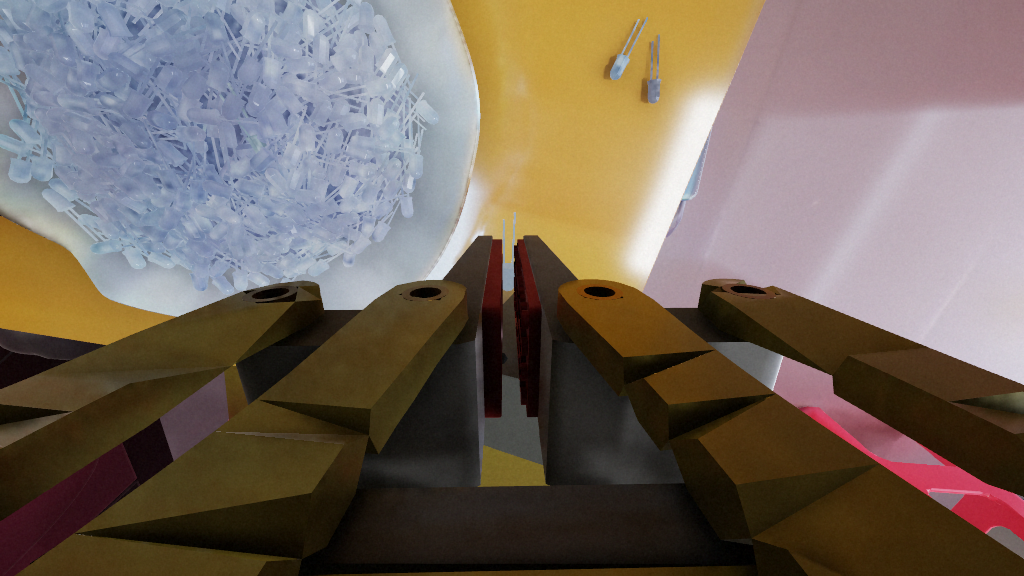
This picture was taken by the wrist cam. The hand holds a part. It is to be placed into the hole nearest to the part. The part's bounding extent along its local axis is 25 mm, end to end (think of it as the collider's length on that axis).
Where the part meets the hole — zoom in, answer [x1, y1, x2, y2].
[320, 150, 620, 450]
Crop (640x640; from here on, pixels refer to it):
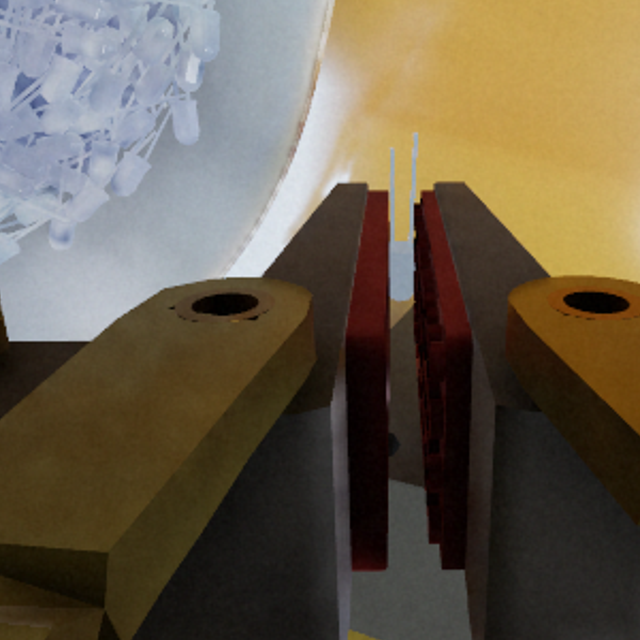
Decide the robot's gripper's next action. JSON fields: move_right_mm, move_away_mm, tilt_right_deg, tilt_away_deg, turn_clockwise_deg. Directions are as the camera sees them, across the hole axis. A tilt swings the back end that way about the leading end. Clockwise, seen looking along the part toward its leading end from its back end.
{"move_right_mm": -3.9, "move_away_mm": 4.8, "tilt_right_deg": -1, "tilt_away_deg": 1, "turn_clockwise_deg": 0}
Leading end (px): (399, 299)
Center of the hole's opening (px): (373, 444)
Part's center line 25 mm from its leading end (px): (404, 134)
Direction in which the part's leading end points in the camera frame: [-0.03, 0.92, 0.40]
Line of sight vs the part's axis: 66 degrees
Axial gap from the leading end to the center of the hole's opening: 29.5 mm
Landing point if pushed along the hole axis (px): (396, 460)
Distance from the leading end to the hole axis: 6.2 mm
